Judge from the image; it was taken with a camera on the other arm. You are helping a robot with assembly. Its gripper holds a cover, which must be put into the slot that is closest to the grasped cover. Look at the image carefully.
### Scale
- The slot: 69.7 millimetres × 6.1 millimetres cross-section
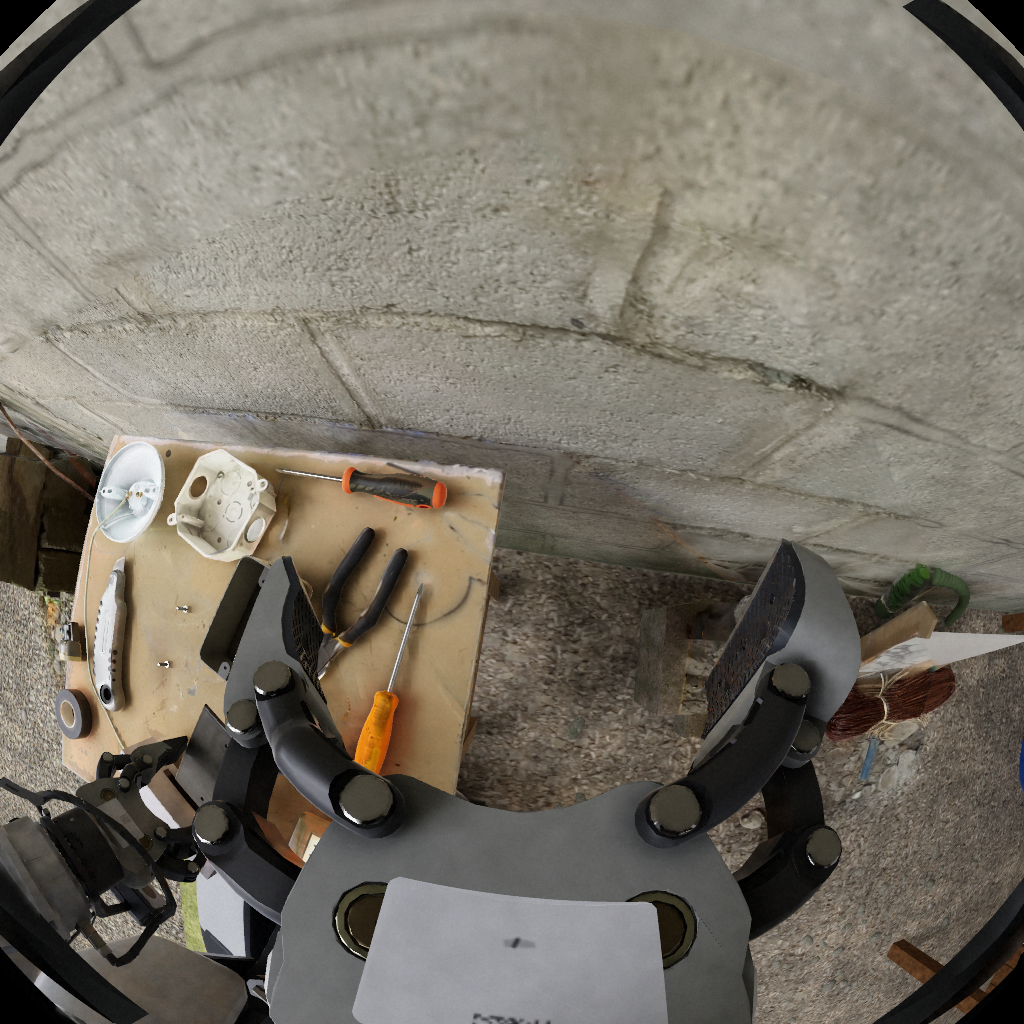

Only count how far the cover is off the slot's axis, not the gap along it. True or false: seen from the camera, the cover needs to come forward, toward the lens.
False
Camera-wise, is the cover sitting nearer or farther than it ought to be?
nearer
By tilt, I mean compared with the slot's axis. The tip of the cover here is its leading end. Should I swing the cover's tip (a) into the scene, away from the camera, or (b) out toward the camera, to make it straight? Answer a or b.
a
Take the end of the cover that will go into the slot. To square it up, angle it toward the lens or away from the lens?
Away from the lens
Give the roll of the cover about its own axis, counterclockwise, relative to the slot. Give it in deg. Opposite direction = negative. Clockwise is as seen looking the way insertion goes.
0
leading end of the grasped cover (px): (199,806)
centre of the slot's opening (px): (193,804)
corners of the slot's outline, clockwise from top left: (167,776), (171,773), (221,832), (217,835)
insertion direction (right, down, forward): [-0.61, 0.78, 0.12]
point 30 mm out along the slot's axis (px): (201,789)
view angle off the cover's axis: 34 degrees
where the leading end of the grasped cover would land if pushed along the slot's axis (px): (197,810)
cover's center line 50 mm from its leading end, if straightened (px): (213,779)
